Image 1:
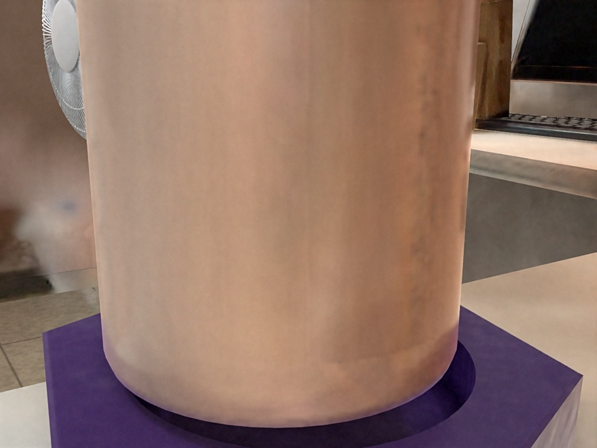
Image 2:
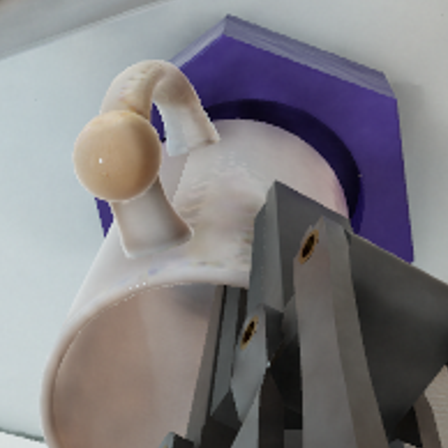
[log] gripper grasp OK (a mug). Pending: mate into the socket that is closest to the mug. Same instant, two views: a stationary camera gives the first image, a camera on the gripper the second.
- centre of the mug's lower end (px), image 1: [281, 340]
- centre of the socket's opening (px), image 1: [299, 350]
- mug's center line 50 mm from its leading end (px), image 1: [280, 132]
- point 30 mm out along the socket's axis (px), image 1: [302, 234]
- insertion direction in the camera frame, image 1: [-0.02, 0.97, 0.25]
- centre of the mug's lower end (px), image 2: [237, 217]
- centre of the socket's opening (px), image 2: [252, 204]
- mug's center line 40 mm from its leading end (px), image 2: [228, 281]
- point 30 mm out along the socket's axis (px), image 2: [249, 247]
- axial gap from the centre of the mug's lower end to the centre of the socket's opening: 4.7 mm
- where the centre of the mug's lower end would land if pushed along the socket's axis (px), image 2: [238, 211]
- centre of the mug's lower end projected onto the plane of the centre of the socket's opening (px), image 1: [281, 357]
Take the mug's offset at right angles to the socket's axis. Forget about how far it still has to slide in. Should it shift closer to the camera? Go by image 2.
Yes
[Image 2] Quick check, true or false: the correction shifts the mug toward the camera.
True
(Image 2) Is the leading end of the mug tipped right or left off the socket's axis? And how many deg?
right, 1°
